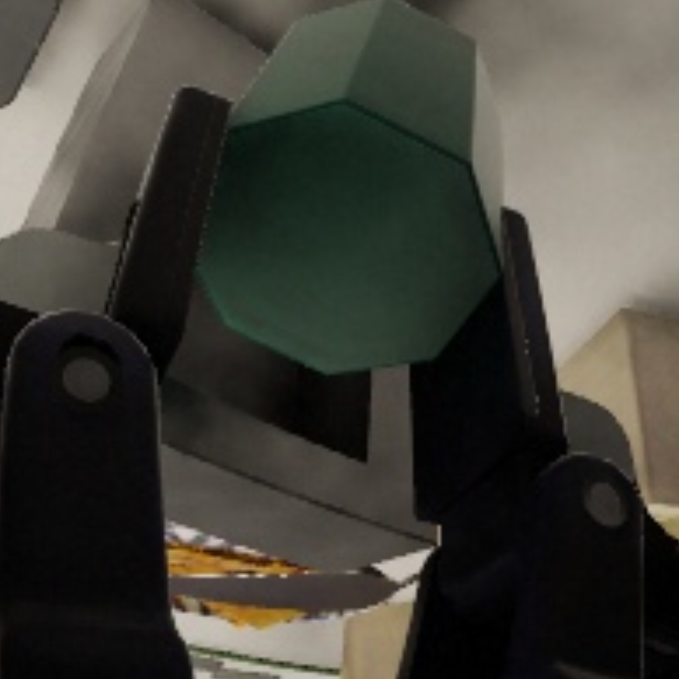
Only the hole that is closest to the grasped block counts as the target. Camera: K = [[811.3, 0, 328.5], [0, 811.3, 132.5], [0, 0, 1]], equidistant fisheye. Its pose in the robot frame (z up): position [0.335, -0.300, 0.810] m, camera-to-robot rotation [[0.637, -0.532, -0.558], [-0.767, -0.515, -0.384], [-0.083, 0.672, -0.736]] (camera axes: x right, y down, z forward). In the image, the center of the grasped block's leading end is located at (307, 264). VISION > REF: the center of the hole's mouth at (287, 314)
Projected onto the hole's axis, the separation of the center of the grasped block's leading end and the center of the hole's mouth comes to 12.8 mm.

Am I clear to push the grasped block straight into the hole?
Not yet. Swing the grasped block's rear end 19° toward the bottom of the picture, pivoting on its leading end. Roll it 14° anticlockwise, as seen from its rear end. Move the grasped block 4.7 mm toward the bottom of the picture and 3.7 mm further from the camera. Then slide it straight in.
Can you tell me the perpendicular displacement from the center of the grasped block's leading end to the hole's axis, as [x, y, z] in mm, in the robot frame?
[0.0, -6.0, -0.1]
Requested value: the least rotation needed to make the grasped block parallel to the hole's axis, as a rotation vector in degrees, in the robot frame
[0, -11, -16]
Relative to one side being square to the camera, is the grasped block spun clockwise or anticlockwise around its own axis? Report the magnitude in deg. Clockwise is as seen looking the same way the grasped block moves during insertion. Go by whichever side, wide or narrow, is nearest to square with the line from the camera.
6° anticlockwise
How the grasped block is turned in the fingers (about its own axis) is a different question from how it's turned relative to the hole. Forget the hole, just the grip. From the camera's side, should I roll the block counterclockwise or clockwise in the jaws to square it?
counterclockwise
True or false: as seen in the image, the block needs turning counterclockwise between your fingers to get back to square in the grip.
True
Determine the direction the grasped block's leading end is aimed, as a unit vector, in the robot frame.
[-0.94, -0.27, 0.19]
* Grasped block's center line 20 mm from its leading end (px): (365, 165)
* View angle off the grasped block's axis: 52°
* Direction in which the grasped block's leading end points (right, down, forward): [-0.41, 0.77, 0.49]
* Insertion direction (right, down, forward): [-0.64, 0.53, 0.56]
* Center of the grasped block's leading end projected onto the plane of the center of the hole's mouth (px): (258, 299)
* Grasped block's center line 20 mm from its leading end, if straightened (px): (398, 200)
